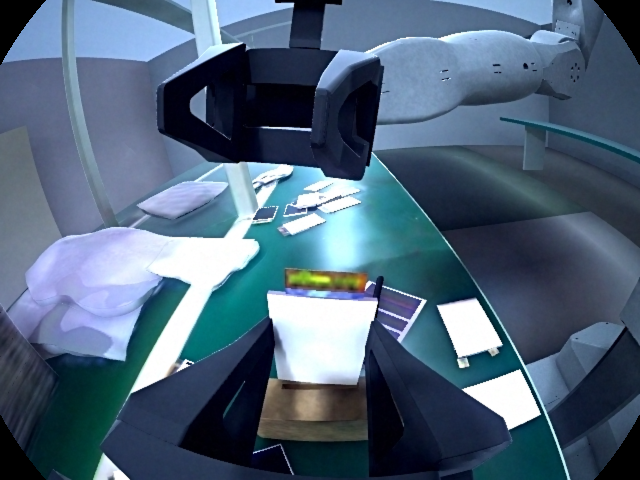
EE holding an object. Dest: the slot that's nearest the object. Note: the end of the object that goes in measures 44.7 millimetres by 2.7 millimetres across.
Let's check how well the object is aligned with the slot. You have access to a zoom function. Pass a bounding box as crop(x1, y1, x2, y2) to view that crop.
crop(190, 220, 410, 440)
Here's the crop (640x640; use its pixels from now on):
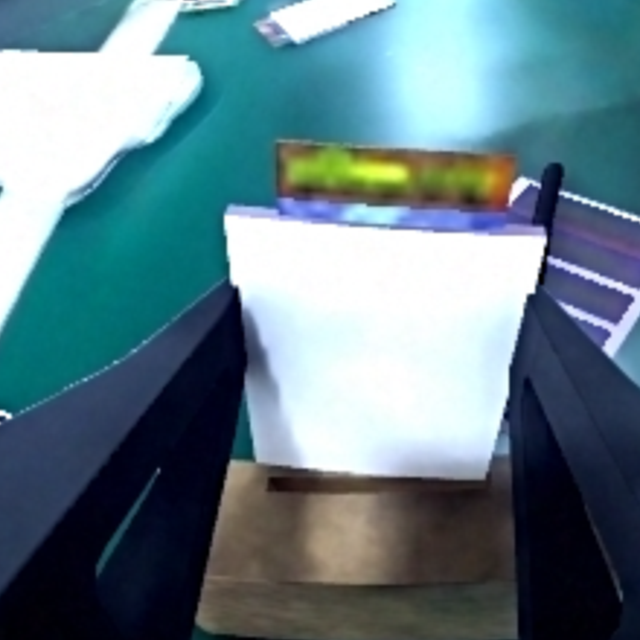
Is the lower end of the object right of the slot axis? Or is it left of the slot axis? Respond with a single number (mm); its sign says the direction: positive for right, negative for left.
0.0
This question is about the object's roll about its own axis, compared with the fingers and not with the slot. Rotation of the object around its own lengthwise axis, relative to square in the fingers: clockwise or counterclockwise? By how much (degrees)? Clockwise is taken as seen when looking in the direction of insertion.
0°
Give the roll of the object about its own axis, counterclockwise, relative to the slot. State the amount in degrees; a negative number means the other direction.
0
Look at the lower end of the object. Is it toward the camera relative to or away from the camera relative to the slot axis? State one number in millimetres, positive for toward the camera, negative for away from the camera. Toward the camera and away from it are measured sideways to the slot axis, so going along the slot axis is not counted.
-0.4
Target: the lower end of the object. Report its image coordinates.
(370, 469)
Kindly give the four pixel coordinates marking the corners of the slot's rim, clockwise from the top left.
(268, 476), (490, 471), (491, 487), (265, 492)
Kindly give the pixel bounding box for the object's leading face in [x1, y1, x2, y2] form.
[256, 451, 484, 480]
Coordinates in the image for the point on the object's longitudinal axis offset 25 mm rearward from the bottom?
(376, 395)
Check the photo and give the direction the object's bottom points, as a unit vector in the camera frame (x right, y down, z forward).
[-0.05, 0.90, 0.44]
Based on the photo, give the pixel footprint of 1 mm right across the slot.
5.0
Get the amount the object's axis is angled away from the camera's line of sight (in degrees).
32
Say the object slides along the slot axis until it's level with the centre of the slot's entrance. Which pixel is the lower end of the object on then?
(375, 483)
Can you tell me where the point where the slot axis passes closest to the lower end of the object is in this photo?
(370, 470)
